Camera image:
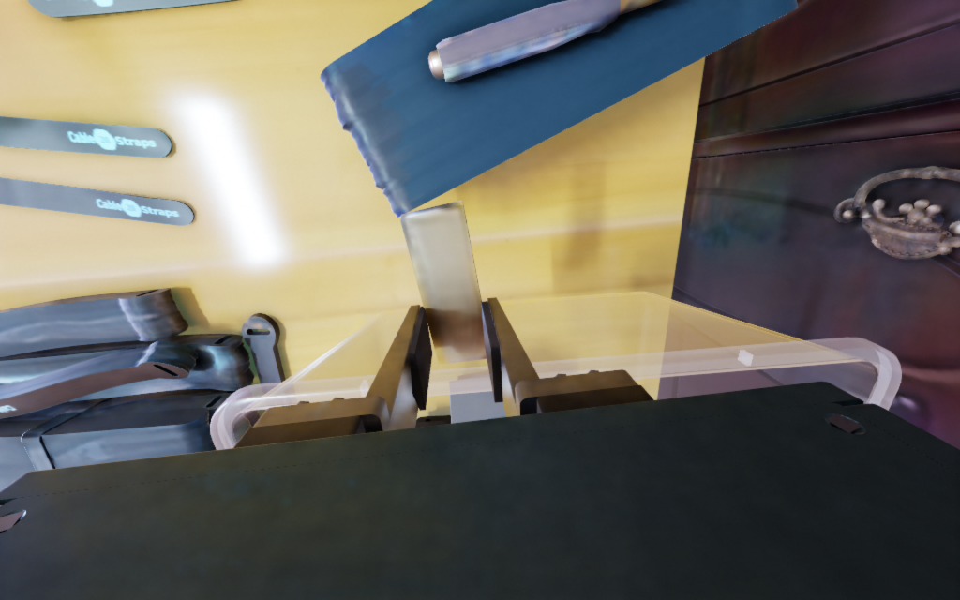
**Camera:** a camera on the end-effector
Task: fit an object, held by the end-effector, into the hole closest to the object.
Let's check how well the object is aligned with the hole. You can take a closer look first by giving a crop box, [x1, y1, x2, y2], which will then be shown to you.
[310, 120, 650, 460]
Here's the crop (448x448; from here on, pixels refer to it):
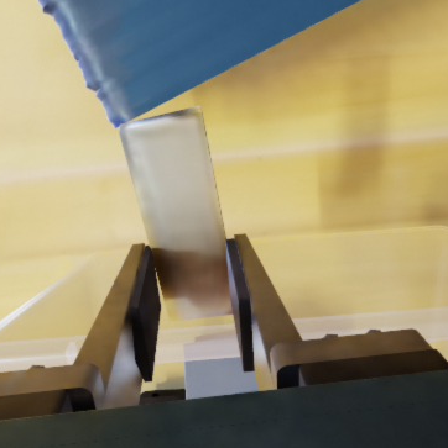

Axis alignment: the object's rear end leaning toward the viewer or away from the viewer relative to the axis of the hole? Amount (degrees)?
Away, 4°

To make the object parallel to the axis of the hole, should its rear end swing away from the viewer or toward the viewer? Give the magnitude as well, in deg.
Toward, 4°

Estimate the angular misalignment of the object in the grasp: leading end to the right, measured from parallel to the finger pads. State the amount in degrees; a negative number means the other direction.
4

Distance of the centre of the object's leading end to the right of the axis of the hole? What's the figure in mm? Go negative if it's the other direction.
3.1

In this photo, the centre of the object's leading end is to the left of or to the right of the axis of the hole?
Right

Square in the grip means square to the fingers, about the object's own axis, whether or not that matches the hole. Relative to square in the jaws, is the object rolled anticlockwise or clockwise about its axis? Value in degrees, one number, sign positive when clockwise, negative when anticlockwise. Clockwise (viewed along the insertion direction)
0

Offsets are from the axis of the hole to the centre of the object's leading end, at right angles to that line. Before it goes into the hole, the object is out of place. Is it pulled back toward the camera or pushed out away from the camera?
Pushed out

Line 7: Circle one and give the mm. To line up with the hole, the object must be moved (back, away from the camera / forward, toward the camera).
Forward, toward the camera, 2.7 mm

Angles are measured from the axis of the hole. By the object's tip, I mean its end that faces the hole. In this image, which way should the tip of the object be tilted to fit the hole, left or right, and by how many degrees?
Right, 5 degrees

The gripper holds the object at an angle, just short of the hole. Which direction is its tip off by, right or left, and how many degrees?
Left, 5 degrees

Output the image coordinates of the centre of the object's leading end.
(205, 316)

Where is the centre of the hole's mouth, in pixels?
(230, 401)

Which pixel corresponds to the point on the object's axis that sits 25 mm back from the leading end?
(195, 272)

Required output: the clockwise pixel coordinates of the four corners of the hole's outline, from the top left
(199, 399), (259, 388), (262, 403), (200, 414)

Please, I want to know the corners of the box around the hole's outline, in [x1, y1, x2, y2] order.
[199, 388, 262, 414]

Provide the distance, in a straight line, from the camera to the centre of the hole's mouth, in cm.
23.5 cm

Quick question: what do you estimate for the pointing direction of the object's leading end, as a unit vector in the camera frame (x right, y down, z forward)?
[0.11, 0.74, 0.66]

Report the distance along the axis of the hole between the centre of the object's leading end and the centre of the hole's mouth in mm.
78.3 mm

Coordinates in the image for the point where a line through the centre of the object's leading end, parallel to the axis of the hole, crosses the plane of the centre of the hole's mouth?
(234, 394)
